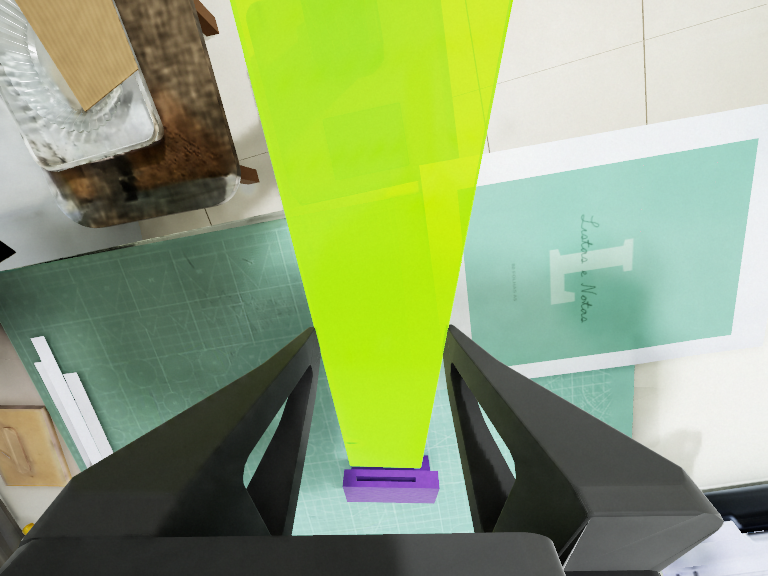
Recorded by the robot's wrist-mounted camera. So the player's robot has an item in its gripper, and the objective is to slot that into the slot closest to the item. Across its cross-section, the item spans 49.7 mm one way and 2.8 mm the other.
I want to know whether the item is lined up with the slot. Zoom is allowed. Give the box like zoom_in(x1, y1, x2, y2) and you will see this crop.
zoom_in(280, 300, 520, 540)
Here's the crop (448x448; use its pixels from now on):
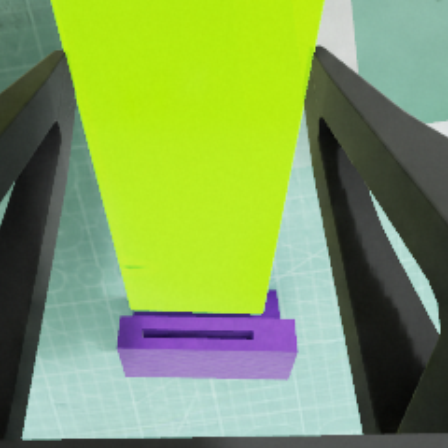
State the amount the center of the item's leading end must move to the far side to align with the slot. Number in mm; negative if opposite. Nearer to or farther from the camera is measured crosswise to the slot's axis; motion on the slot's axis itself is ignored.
7.4
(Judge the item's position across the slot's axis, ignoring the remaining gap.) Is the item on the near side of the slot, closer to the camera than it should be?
Yes
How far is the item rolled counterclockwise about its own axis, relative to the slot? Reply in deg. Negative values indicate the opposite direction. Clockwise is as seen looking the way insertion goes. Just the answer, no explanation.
-1
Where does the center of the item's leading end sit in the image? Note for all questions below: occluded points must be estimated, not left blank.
[196, 308]
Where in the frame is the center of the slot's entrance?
[197, 334]
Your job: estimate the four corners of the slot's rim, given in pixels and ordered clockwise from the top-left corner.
[141, 328], [253, 330], [253, 339], [141, 337]
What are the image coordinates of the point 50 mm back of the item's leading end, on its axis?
[194, 253]
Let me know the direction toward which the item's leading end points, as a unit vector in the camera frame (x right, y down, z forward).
[0.01, 0.74, 0.67]
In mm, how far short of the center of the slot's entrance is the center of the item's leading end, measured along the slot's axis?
Can't tell exactly at this size: probably 29 to 60 mm. A closer look would settle it.
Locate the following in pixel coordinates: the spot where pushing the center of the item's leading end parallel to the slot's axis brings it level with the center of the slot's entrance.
[197, 353]
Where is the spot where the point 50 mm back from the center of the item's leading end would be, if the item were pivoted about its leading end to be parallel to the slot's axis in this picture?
[195, 250]
